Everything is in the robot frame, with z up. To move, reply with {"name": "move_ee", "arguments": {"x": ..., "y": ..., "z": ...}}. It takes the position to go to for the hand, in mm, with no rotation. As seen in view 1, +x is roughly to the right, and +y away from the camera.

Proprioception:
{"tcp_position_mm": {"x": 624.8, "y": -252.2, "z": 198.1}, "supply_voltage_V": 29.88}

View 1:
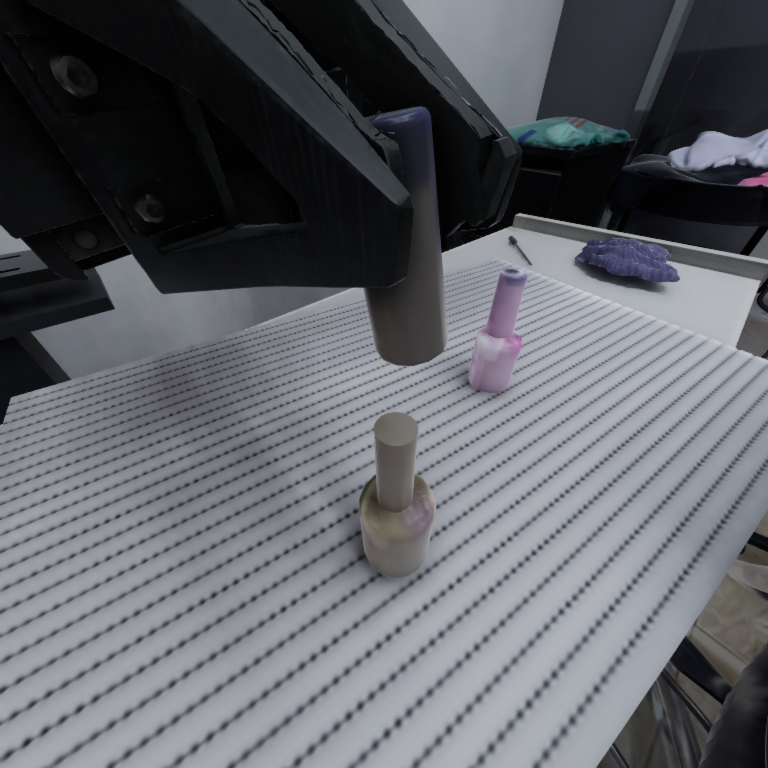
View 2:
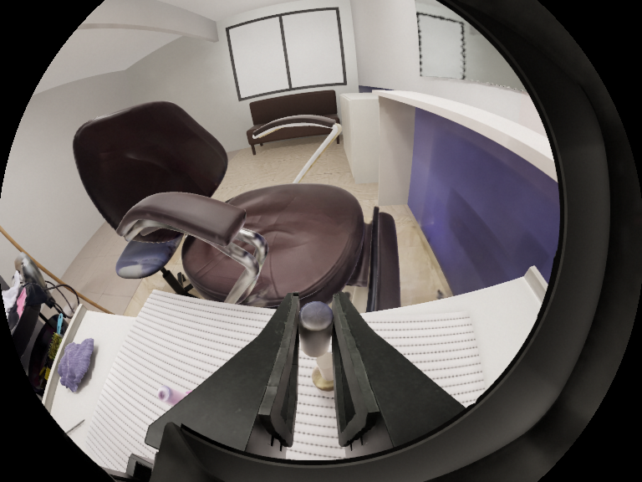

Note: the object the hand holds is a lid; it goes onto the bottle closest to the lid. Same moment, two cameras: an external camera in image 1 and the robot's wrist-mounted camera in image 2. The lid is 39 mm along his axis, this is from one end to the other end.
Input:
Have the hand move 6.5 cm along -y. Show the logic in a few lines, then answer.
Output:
Now at {"x": 624.8, "y": -252.2, "z": 198.1}
Move by {"x": 0.0, "y": -65.0, "z": 0.0}
x: 624.8 + 0.0 = 624.8
y: -252.2 - 65.0 = -317.2
z: 198.1 + 0.0 = 198.1
Answer: {"name": "move_ee", "arguments": {"x": 624.8, "y": -317.2, "z": 198.1}}
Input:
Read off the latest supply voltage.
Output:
29.88 V
